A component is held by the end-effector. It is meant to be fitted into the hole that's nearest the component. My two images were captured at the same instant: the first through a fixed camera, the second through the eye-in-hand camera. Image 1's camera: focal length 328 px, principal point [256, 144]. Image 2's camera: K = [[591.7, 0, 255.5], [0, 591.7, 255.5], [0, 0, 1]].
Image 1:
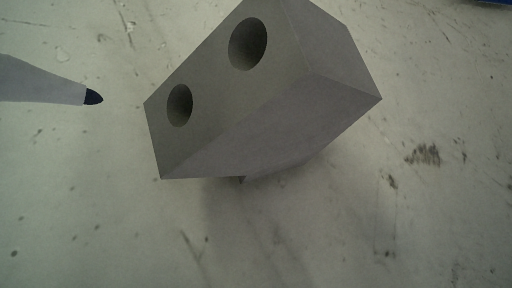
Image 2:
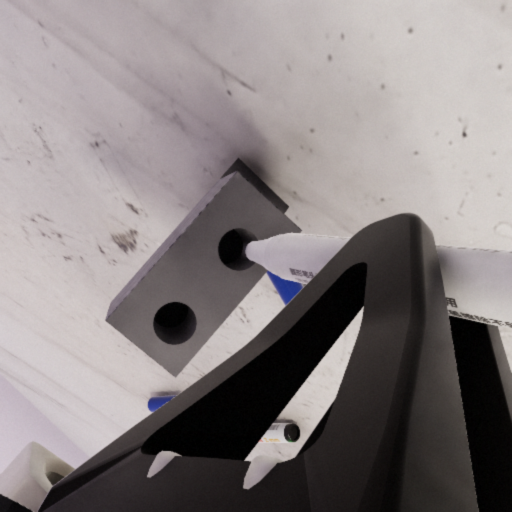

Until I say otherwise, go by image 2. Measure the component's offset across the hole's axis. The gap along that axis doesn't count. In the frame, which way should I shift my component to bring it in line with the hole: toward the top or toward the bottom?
bottom
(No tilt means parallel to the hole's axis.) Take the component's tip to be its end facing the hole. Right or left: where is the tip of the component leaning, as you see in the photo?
left
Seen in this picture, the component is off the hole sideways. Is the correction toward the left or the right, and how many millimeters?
Toward the right, 2.3 mm
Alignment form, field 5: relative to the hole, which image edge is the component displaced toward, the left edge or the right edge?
Left edge
